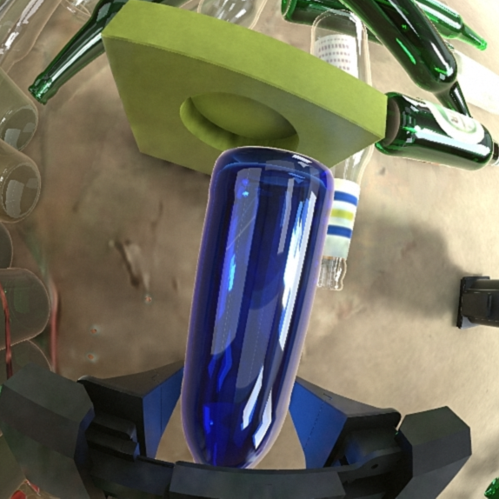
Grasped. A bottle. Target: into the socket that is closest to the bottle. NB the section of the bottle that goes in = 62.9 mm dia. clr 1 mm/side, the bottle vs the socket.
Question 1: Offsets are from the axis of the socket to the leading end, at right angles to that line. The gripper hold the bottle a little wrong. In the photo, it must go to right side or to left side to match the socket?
Left side
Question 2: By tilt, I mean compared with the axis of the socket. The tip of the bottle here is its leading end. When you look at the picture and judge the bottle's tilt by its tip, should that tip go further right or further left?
The tip should go further right.
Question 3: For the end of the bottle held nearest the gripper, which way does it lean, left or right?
right
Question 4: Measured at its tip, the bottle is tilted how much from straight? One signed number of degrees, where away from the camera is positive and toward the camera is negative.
-10°
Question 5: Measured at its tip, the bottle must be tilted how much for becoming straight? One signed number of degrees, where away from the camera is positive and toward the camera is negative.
+10°
